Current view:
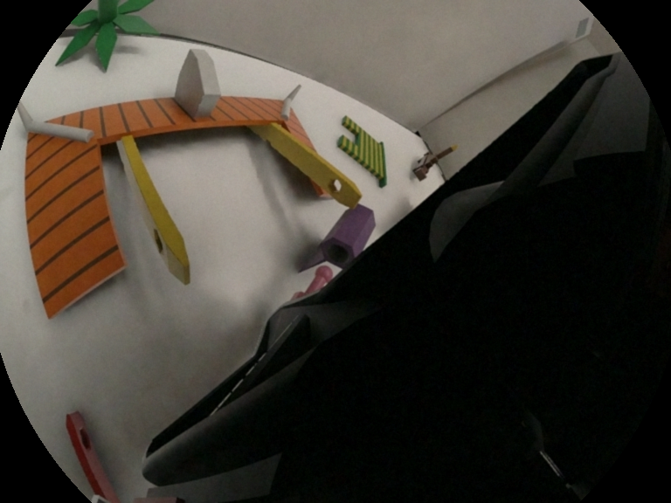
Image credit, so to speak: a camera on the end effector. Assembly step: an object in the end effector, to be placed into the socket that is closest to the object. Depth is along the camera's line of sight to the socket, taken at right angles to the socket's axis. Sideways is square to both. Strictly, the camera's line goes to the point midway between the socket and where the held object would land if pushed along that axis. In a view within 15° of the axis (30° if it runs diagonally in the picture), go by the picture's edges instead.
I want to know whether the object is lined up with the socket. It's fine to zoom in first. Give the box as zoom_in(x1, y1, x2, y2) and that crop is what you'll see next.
zoom_in(280, 190, 380, 290)
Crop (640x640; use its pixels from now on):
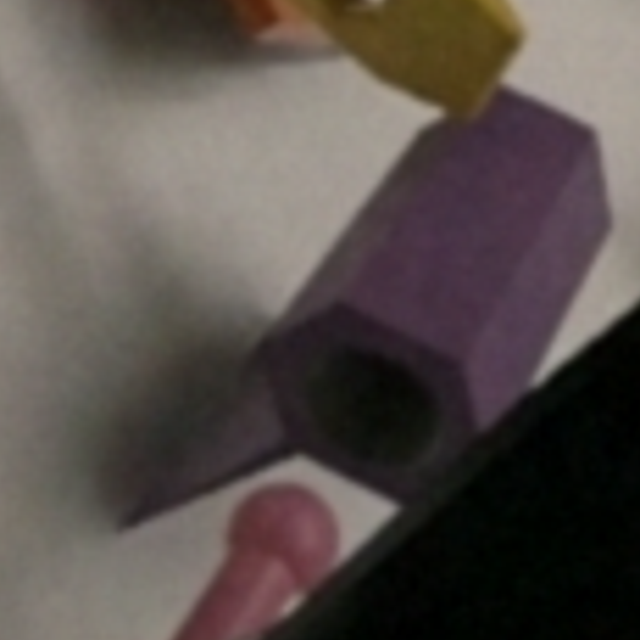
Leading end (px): (308, 497)
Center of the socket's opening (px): (370, 409)
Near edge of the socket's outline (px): (398, 364)
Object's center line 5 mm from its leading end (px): (278, 544)
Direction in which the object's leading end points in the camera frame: [0.44, -0.68, 0.59]
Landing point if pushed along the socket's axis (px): (335, 456)
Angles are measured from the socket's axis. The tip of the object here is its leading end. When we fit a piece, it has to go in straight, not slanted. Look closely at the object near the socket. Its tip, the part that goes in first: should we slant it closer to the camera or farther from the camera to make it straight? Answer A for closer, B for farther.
B
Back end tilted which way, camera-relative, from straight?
Away from the camera.
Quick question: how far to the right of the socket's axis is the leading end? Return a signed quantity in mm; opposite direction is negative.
-0.4
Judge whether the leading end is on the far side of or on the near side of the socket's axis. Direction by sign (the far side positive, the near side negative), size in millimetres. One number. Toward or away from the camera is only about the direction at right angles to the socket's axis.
6.8
